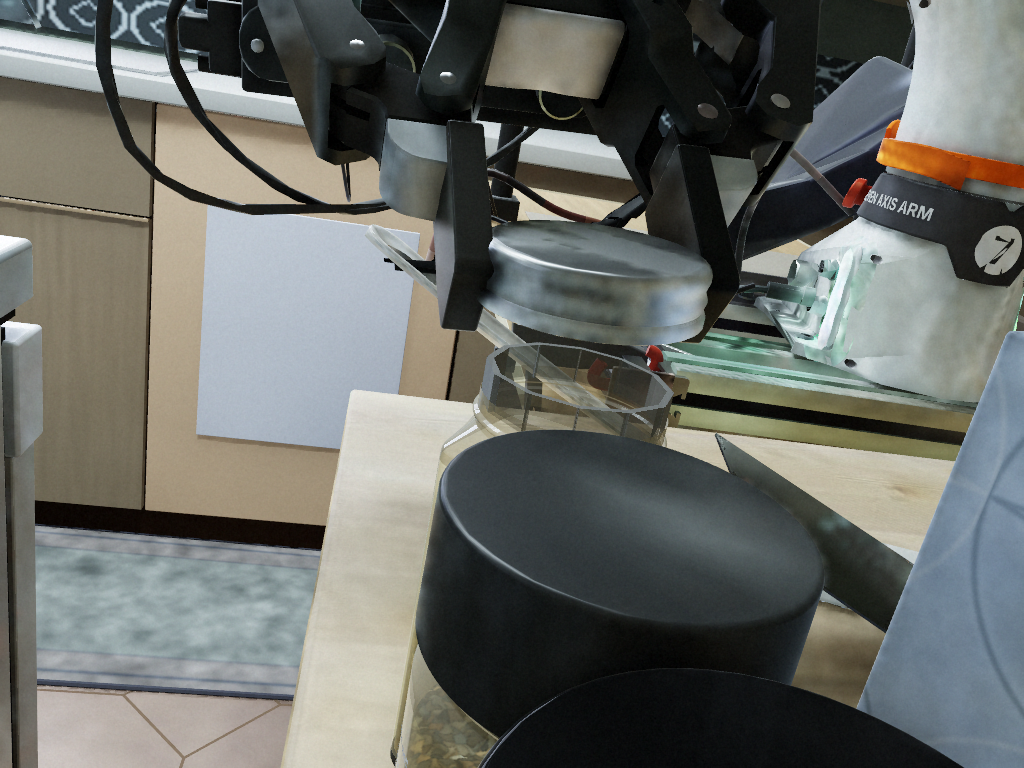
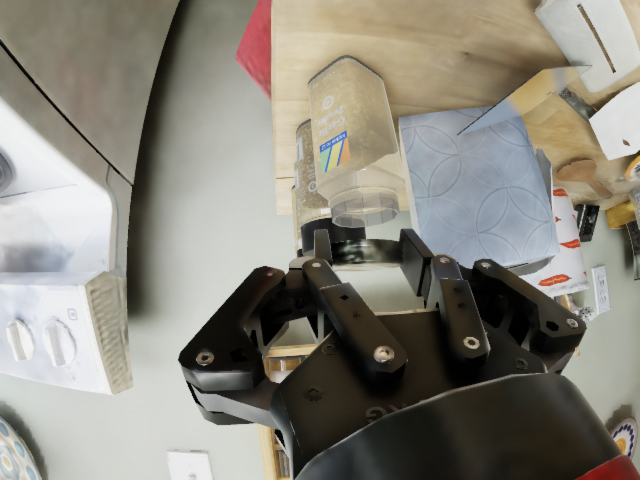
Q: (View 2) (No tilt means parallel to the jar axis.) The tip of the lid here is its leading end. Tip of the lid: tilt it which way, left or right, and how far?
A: 3° to the left

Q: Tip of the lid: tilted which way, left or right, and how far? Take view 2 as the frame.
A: 3° to the right

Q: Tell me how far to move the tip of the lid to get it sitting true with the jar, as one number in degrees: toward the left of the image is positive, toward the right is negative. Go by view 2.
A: 3°

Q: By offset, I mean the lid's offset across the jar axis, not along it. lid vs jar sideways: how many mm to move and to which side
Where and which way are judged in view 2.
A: 3.1 mm, right

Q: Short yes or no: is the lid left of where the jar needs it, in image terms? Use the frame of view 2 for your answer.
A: Yes

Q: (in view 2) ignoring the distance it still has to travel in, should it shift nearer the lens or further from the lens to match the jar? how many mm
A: nearer the lens, 2.7 mm
